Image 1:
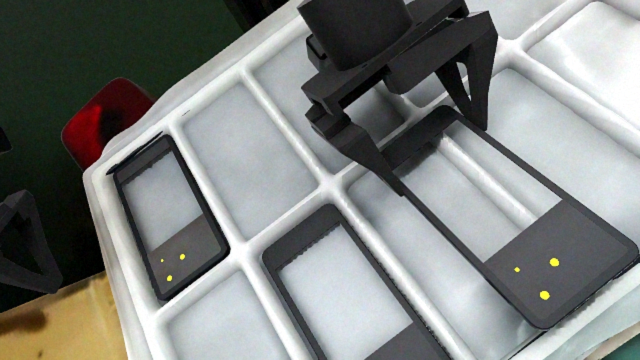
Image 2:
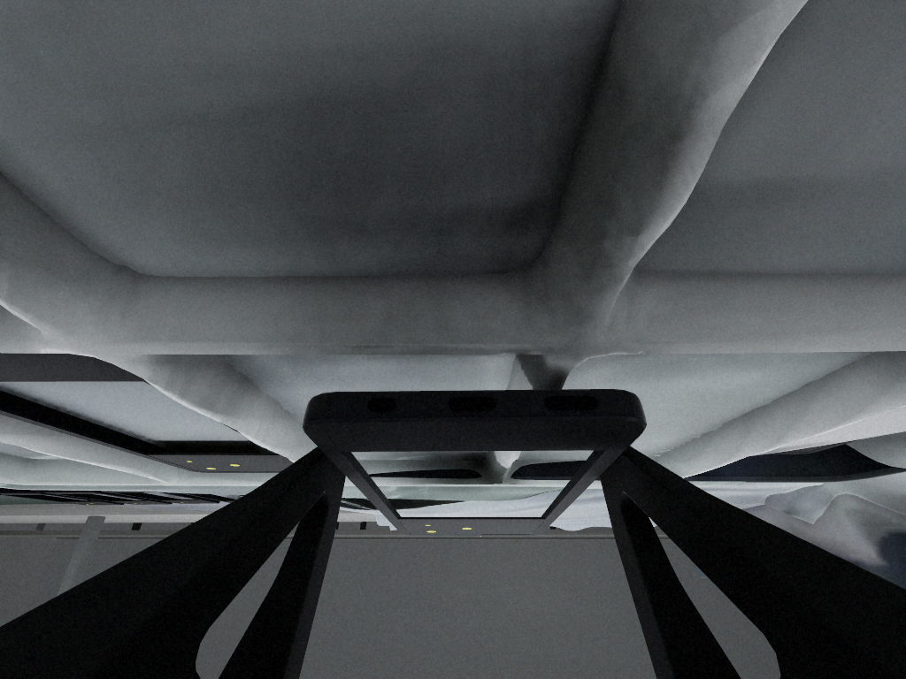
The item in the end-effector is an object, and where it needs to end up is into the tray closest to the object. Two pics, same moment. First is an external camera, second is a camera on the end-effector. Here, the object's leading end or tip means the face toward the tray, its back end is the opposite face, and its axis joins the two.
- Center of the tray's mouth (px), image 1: [447, 229]
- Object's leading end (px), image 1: [484, 201]
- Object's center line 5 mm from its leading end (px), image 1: [484, 198]
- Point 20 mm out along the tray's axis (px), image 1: [447, 221]
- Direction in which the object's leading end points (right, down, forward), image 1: [0.35, 0.47, 0.81]
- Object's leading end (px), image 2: [470, 484]
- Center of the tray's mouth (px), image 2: [394, 450]
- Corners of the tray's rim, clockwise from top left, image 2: [102, 354], [563, 352], [496, 483], [338, 483]
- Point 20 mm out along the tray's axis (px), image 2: [390, 505]
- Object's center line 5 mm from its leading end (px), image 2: [471, 498]
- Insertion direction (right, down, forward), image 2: [0.00, -0.88, 0.47]
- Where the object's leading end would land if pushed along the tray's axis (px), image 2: [470, 451]
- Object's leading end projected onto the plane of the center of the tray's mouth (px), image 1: [483, 207]
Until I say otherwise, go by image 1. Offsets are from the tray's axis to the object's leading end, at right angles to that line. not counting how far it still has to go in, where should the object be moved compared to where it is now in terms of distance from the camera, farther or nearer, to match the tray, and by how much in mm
nearer, 19.1 mm
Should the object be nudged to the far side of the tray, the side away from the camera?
No
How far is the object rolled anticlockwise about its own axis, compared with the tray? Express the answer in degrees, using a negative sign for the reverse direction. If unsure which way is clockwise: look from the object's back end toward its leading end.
1.0
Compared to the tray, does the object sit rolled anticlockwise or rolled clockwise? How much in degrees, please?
1.0° anticlockwise
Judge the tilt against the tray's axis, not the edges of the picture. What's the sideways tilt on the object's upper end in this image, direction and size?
Left, 4.2°
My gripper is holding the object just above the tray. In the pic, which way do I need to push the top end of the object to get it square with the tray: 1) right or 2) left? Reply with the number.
1
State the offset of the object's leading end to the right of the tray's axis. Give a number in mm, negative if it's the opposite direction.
23.0
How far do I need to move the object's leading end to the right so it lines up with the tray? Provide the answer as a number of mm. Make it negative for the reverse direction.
-23.0
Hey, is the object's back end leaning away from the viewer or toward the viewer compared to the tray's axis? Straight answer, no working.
Away
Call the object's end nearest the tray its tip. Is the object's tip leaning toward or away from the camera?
It's leaning toward the camera.
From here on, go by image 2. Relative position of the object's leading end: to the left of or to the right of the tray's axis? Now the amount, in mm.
29.9 mm right
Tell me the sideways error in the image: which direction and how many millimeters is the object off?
Right, 29.9 mm
